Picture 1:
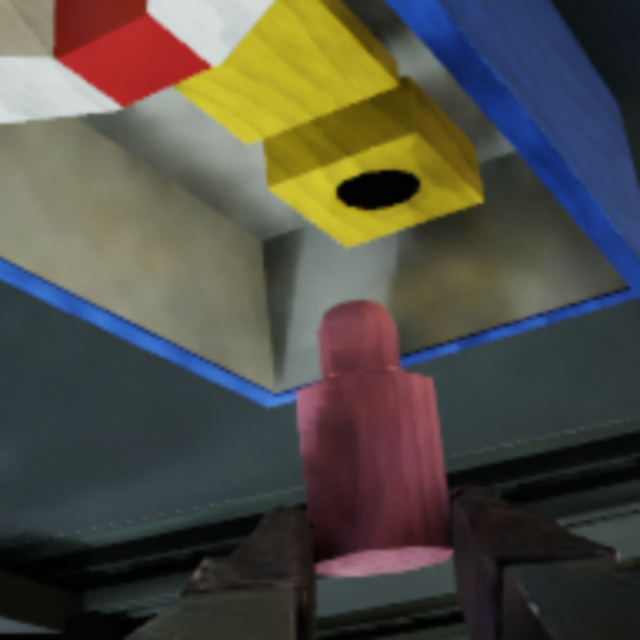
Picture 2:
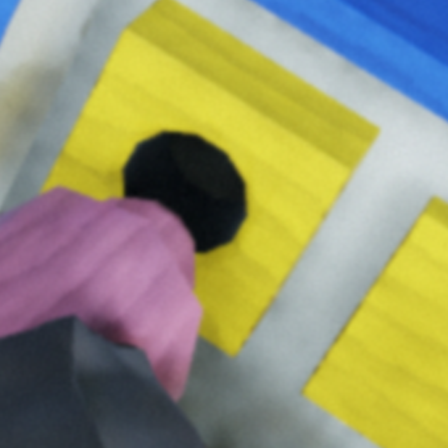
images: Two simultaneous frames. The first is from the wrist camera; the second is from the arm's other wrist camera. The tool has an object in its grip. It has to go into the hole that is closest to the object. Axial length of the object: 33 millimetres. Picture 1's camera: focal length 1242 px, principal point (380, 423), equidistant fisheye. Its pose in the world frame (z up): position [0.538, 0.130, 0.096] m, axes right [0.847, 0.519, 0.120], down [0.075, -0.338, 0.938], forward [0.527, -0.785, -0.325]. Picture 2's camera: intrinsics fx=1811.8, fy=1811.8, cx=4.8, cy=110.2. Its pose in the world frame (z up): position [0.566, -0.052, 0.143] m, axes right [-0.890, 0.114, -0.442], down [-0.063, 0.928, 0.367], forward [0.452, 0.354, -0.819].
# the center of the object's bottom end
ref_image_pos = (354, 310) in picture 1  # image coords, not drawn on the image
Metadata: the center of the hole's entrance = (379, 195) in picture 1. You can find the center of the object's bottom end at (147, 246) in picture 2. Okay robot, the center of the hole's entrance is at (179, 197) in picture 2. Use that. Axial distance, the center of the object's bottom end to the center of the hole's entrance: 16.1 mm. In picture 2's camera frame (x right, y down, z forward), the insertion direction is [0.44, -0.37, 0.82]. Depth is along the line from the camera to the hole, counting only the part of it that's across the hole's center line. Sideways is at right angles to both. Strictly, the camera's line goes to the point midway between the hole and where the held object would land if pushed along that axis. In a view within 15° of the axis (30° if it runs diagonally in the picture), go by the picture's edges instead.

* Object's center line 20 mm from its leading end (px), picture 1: (371, 460)
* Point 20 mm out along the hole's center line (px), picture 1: (398, 331)
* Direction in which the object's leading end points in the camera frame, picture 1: [-0.11, -0.96, 0.27]
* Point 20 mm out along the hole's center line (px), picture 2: (83, 305)
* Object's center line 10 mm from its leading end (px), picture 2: (91, 299)
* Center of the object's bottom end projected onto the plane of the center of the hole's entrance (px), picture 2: (221, 163)
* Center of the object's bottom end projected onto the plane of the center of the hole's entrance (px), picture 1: (340, 202)

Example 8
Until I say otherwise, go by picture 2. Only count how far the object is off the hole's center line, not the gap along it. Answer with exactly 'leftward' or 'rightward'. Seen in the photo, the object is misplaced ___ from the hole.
rightward

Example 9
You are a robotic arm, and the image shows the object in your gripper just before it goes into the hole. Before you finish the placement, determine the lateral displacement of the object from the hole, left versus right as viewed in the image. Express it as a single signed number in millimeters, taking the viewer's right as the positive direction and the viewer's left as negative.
+1 mm

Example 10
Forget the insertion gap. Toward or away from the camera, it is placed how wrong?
Too much toward the camera
